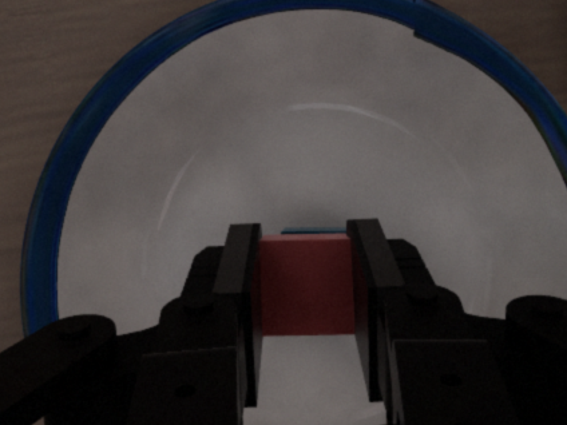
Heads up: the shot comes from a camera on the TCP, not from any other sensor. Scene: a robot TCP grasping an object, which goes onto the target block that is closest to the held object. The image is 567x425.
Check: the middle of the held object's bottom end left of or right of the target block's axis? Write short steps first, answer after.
Leading end at (305, 275), target block at (320, 271)
Gap along the axis ≈ 9.8 mm
Pushed straight on, it lands at (305, 271)
Its miss has a component of 14.5 px left
Scale that way ≈ 3.94 px/mm
Offset = 14.5 / 3.94 = 3.7 mm
Answer: Left
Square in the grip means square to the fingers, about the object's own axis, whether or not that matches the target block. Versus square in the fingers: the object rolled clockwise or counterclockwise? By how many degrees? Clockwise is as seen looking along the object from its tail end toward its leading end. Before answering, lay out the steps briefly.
Across its leading end, its midline runs from (263, 276) to (347, 274)
Square in the fingers, that would run from (263, 277) to (347, 273)
So it's rolled about 1° clockwise
Answer: Clockwise, 1°
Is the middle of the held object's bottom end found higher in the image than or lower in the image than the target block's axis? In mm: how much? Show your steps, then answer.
Leading end at (305, 275), target block at (320, 271)
Gap along the axis ≈ 9.8 mm
Pushed straight on, it lands at (305, 271)
Its miss has a component of 0.3 px up in the image
Scale that way ≈ 4.01 px/mm
Offset = 0.3 / 4.01 = 0.1 mm
Answer: Higher, 0.1 mm
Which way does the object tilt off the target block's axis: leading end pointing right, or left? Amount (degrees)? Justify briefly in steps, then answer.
Leading end at (305, 275)
20 mm back along its center line: (306, 287)
If it were straight, that would be at (305, 287)
The difference has a component of 1.2 px right
At about 4.74 px/mm, that's 1.2 / 4.74 = 0.3 mm
Its tail end leans asin(0.3 / 20) = 1° that way, so its leading end points left
Answer: Left, 1°
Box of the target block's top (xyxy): [280, 230, 361, 312]
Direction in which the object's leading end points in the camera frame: [0.00, 0.11, 0.99]
